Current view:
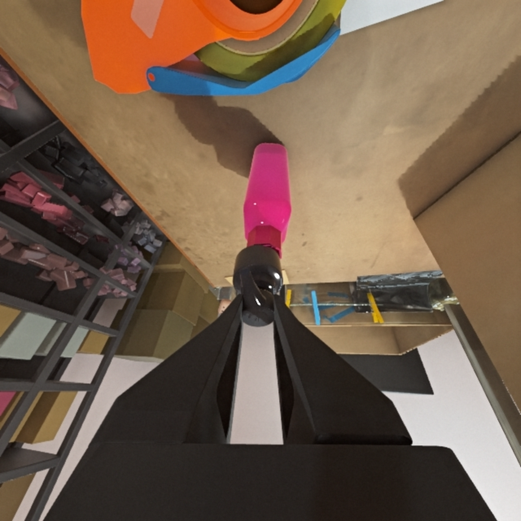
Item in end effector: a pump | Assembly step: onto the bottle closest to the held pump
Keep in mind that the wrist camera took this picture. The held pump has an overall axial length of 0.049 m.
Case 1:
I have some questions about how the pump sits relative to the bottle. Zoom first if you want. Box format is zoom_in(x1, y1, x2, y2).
zoom_in(190, 230, 320, 360)
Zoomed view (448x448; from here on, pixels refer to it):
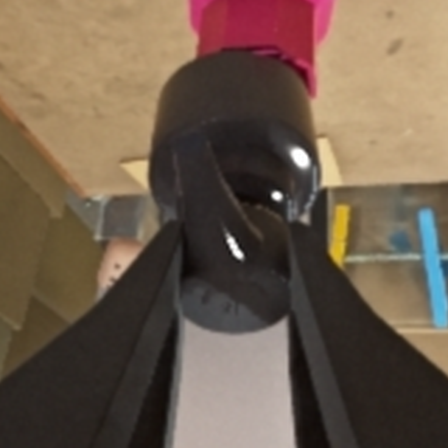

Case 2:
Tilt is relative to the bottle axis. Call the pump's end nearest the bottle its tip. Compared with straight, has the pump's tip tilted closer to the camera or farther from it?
Farther from the camera.

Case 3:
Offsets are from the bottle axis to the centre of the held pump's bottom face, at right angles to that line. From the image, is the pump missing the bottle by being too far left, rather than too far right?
Yes

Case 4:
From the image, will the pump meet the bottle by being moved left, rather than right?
No

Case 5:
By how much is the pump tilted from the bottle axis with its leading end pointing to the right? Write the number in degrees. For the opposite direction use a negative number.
-4

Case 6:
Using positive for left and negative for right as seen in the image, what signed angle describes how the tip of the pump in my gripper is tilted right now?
4°

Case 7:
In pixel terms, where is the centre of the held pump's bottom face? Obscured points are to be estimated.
(234, 116)

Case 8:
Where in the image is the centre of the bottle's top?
(256, 84)

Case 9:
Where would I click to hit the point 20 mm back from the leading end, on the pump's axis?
(234, 177)

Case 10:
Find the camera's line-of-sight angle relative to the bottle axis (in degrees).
54°

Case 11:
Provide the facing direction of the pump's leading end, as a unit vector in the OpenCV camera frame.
[-0.02, -0.60, 0.80]

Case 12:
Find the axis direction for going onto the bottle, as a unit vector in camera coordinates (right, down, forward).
[0.06, -0.82, 0.56]

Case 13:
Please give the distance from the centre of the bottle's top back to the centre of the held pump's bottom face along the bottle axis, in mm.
9.1 mm

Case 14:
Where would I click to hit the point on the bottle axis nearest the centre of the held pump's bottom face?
(254, 117)

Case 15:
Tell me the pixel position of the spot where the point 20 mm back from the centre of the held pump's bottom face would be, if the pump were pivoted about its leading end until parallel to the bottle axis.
(227, 196)
